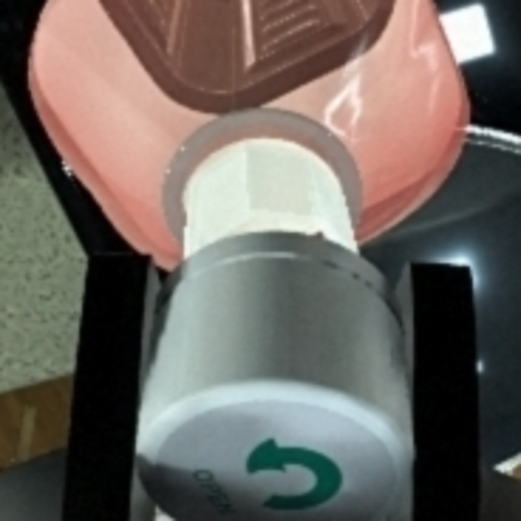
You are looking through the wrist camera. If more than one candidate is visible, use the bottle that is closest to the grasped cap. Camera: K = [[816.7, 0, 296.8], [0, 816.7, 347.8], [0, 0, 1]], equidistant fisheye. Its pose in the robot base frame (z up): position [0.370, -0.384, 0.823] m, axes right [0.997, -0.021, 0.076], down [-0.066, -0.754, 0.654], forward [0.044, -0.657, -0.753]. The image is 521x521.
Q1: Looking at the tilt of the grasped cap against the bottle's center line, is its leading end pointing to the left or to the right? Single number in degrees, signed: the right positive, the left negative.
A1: 4
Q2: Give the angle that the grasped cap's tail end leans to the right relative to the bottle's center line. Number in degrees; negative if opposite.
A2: -4
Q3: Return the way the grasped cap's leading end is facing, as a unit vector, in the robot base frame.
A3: [0.08, 0.07, -0.99]
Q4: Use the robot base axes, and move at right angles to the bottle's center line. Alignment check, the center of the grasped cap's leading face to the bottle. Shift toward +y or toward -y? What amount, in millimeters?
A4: -y, 4.0 mm
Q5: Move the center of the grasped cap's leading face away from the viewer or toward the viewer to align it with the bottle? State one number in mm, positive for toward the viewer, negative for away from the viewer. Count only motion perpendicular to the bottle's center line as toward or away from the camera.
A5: -4.0
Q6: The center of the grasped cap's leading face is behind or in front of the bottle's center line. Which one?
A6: in front
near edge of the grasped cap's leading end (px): (268, 228)
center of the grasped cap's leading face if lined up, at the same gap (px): (277, 354)
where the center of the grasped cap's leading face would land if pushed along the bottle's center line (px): (271, 262)
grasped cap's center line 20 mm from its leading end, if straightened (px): (288, 450)
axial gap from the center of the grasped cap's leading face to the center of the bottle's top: 14.9 mm
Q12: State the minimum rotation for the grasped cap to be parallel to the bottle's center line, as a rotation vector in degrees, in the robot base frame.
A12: [-4, 4, 0]
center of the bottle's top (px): (271, 285)
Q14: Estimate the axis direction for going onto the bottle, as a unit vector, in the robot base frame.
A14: [0.00, 0.00, -1.00]
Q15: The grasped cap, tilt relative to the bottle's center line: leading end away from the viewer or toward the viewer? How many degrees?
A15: toward, 4°
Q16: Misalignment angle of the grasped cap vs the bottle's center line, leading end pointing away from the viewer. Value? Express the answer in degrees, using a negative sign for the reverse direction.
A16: -4
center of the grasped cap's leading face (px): (277, 330)
